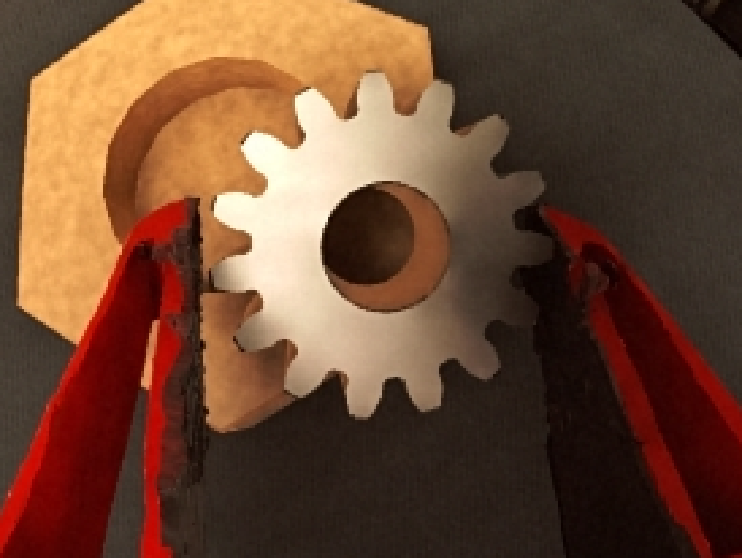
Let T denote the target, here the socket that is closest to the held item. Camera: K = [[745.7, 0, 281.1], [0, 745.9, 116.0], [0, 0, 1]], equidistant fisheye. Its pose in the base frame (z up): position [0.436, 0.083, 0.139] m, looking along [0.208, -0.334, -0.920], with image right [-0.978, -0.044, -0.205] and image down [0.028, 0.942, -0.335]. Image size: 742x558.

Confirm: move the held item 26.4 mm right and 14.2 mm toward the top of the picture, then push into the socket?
Not yet. That move goes the wrong way. Swing the held item's rear end 10° left and 14° toward the top of the picture, pivoting on its leading end. Move the held item 26.4 mm left and 14.2 mm toward the top of the picture. Then guide it straight in.
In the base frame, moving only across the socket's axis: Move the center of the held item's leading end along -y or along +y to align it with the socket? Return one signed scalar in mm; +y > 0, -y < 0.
-13.0
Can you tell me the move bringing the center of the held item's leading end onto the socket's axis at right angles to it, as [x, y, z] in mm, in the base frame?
[27.0, -13.0, 0.0]
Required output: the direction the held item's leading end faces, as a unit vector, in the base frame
[0.19, -0.23, -0.95]
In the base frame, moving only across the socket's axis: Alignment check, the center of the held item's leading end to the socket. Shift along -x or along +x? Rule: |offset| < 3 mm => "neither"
+x
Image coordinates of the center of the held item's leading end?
[366, 236]
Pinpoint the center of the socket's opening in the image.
[215, 170]
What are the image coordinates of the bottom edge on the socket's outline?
[212, 294]
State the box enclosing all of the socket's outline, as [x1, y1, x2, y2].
[104, 56, 339, 292]
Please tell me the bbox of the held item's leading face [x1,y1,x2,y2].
[227, 97, 500, 370]
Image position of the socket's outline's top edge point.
[219, 56]
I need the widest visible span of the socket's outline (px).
246 px
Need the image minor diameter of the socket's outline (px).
224 px
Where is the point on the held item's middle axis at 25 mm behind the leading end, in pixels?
[385, 247]
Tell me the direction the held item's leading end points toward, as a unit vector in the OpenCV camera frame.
[0.02, 0.11, 0.99]
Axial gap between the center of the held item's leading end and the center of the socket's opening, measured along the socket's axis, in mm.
7.9 mm
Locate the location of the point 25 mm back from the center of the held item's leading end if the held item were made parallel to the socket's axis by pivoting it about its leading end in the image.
[345, 198]
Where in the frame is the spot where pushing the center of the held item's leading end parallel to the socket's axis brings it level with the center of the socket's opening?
[370, 245]
